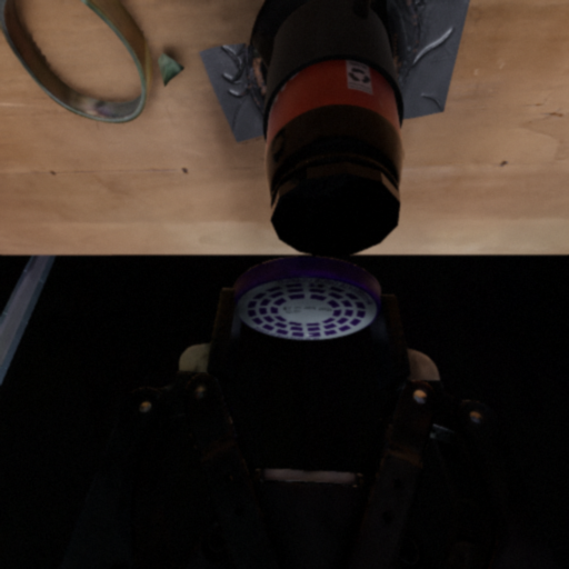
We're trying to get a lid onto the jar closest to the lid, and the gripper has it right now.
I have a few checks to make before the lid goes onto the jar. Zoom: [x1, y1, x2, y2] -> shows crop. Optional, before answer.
[140, 50, 460, 370]
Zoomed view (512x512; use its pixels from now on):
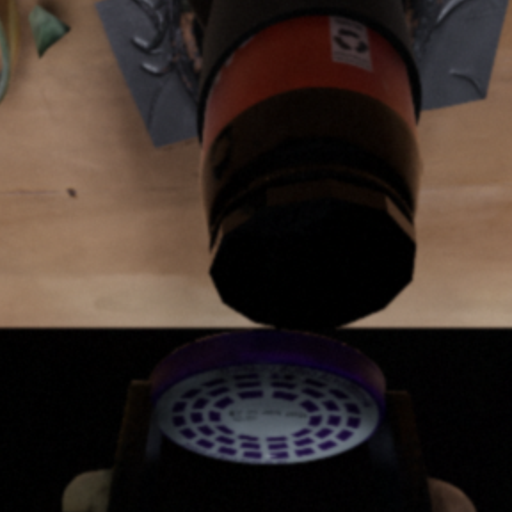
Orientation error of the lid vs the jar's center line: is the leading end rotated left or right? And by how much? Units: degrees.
Left, 1 degree
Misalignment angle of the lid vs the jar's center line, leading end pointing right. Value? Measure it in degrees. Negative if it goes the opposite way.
-1
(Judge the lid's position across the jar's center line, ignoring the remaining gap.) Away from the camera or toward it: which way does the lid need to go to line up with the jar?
toward
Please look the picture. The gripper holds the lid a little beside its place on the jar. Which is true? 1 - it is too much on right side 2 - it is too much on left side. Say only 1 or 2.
2
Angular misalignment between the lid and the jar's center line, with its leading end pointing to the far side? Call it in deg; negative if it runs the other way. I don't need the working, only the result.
3
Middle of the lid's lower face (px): (265, 396)
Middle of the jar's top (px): (310, 276)
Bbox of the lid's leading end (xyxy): [148, 328, 384, 442]
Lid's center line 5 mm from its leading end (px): (265, 412)
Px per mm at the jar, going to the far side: 2.1
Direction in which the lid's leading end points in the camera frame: [0.04, -0.86, 0.51]
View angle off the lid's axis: 62 degrees
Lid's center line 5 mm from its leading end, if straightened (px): (264, 412)
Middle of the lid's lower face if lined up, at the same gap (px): (314, 377)
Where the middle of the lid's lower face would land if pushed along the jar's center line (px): (266, 301)
